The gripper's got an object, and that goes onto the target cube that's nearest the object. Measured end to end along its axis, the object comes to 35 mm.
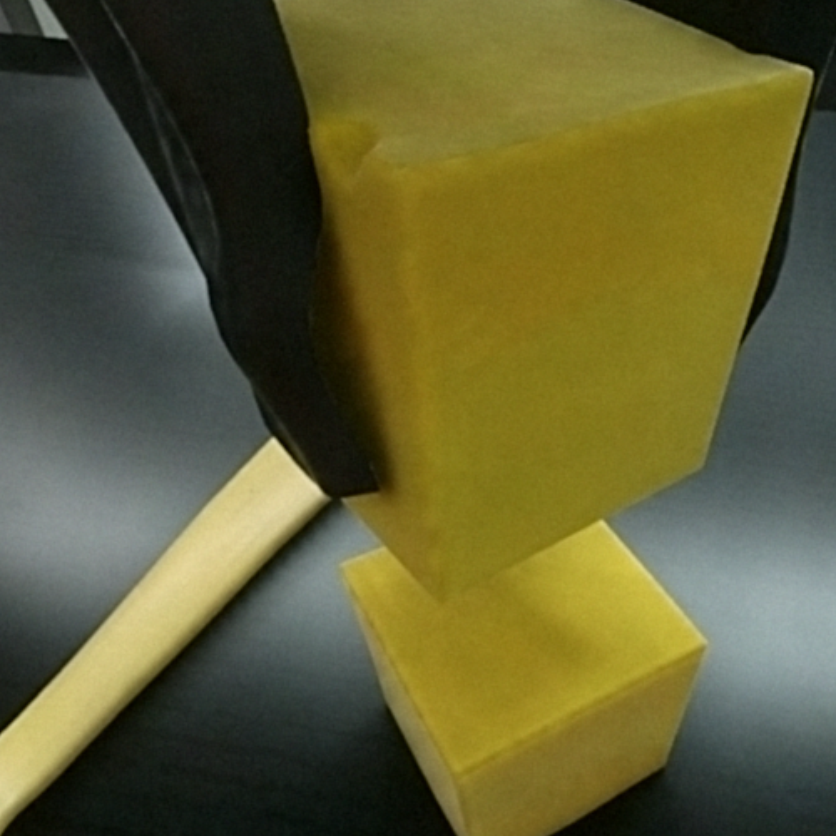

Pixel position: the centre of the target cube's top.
(517, 599)

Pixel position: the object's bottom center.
(484, 446)

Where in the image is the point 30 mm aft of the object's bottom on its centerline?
(473, 111)

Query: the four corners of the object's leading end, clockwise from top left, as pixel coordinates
(270, 423), (519, 331), (704, 469), (433, 615)

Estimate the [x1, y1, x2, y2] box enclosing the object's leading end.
[270, 331, 704, 615]

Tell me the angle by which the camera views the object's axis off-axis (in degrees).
52.3 degrees

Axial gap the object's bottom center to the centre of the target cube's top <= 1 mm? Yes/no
No

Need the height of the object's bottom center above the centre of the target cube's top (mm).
16.9 mm

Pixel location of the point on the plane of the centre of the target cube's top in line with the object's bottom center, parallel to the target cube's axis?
(490, 553)

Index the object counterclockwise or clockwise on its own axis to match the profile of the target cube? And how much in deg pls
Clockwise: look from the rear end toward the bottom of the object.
Clockwise, 7.7 degrees

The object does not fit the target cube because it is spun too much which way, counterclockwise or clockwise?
counterclockwise

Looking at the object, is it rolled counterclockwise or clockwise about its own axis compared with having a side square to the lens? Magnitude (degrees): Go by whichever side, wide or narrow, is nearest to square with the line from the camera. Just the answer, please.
Counterclockwise, 33.6 degrees

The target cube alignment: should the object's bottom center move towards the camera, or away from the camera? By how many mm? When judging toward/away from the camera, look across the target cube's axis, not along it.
Towards, 7.8 mm

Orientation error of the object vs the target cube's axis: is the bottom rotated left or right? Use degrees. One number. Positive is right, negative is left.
-1.0

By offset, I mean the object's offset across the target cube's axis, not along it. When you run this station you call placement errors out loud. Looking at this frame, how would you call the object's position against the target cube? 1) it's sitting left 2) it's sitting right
1

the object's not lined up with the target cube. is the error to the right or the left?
to the left

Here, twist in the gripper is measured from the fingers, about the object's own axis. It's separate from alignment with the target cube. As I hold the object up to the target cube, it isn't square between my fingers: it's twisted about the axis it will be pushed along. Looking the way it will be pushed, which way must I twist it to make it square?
Clockwise

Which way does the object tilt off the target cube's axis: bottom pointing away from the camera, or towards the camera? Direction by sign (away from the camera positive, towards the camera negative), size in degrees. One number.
-0.7
